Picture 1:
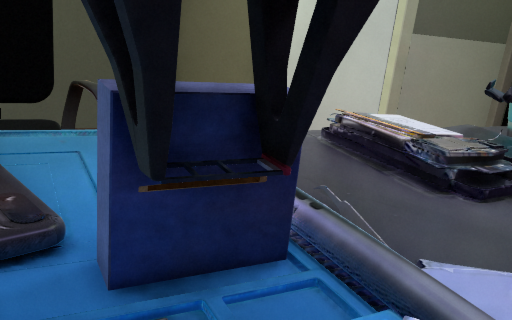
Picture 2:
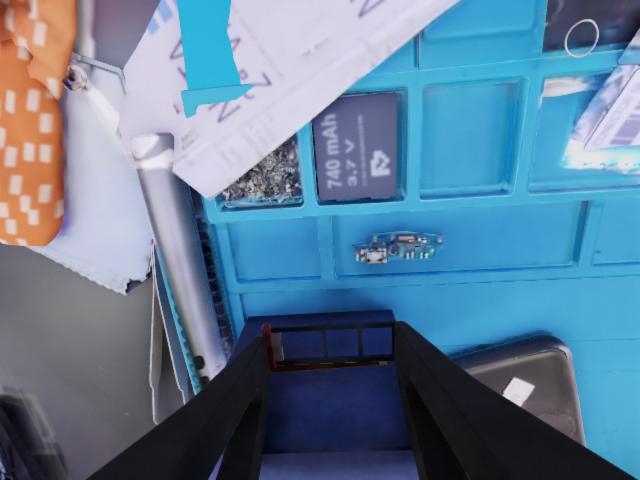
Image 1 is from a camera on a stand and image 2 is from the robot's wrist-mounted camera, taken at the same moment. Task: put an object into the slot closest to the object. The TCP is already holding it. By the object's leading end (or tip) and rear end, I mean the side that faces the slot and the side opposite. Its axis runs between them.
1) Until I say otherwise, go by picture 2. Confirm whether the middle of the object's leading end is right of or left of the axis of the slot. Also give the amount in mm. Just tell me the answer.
3.3 mm right
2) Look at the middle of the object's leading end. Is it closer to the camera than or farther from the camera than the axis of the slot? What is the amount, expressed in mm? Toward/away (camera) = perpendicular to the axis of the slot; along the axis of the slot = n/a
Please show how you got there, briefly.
Picture 2: leading end at [331, 366], slot at [322, 367]
Picture 1: leading end at [210, 158], slot at [207, 181]
Let g be the gap along the axis, d the offset away from picture 2's camera, and s the offset to the right in picture 2
s ≈ 3.3 mm
In picture 2 it looks 0.0 mm out along the axis: 0.75 g + 0.66 d - 0.01 s = 0.0
In picture 1 it looks -5.9 mm across the axis (down is positive): 0.69 d + 0.73 s = -5.9
Solving: g = 10.6 mm, d = -12.0 mm
Answer: 12.0 mm closer
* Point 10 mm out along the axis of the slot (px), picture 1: [218, 191]
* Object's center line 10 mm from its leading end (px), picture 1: [223, 169]
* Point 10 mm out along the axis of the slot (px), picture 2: [320, 344]
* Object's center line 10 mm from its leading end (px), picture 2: [329, 340]
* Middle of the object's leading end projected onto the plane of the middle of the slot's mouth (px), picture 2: [334, 392]
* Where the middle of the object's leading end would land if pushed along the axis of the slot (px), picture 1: [198, 149]
